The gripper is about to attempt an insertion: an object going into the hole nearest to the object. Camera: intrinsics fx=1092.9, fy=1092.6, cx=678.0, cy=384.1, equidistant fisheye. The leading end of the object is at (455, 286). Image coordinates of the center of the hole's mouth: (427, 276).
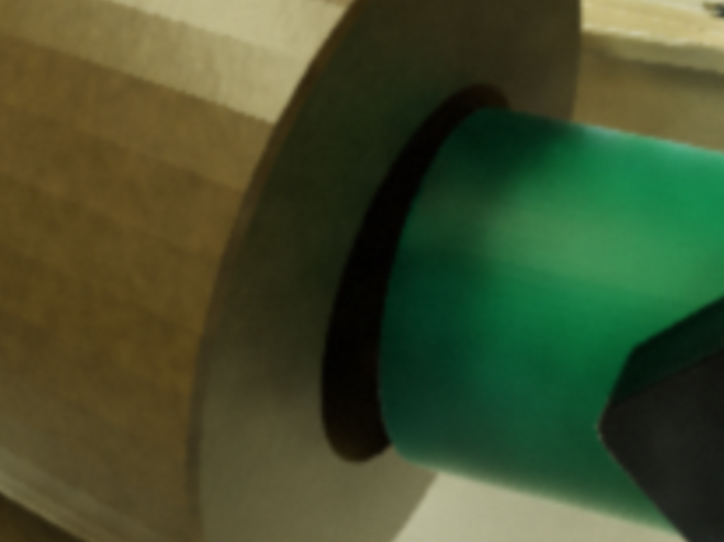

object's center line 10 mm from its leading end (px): (573, 314)
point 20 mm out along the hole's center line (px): (655, 364)
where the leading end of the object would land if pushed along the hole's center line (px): (427, 275)
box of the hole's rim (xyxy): [320, 84, 515, 463]
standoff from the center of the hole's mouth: 2.6 mm
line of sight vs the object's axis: 71 deg

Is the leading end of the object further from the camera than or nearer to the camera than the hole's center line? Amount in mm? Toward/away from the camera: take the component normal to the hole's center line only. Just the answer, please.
0.0 mm
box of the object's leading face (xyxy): [376, 107, 518, 463]

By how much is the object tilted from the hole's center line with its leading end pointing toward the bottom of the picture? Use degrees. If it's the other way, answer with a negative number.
7

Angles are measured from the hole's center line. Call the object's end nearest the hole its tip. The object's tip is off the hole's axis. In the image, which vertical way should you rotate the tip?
Up
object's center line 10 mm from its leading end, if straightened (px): (568, 330)
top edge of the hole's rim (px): (502, 91)
